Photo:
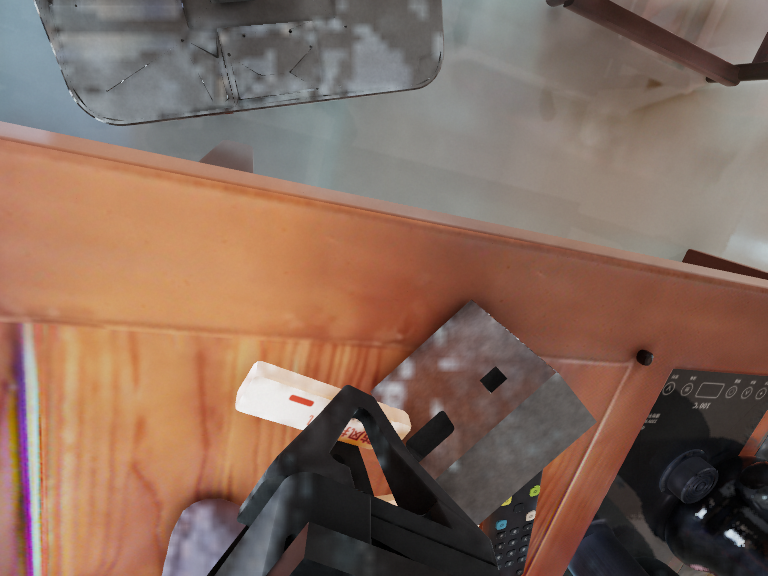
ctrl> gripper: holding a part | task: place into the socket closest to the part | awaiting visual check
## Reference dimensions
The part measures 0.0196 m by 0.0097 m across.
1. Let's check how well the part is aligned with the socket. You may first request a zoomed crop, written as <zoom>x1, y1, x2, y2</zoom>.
<zoom>230, 290, 480, 540</zoom>
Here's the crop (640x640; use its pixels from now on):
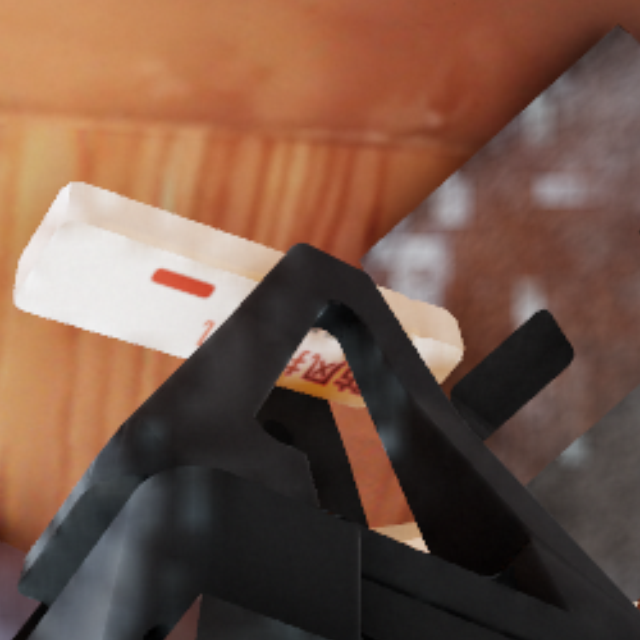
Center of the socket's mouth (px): (510, 375)
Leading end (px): (434, 368)
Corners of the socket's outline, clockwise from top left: (446, 392), (545, 304), (578, 356), (473, 451)
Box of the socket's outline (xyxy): [446, 304, 578, 451]
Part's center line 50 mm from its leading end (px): (176, 285)
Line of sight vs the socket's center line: 45°
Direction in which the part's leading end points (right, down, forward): [0.83, 0.40, 0.39]
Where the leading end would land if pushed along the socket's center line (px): (453, 383)

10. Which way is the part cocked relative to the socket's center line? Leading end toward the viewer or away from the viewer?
Toward

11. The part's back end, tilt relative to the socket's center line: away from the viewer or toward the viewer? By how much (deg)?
Away, 8°

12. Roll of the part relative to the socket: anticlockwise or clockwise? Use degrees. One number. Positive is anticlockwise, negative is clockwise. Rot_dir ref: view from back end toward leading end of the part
-9

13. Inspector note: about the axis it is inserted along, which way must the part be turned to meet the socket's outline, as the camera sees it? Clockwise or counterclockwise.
counterclockwise

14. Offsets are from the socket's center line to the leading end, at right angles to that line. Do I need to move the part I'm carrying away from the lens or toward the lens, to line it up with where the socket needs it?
I need to move it toward the lens.

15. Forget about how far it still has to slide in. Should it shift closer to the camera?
Yes
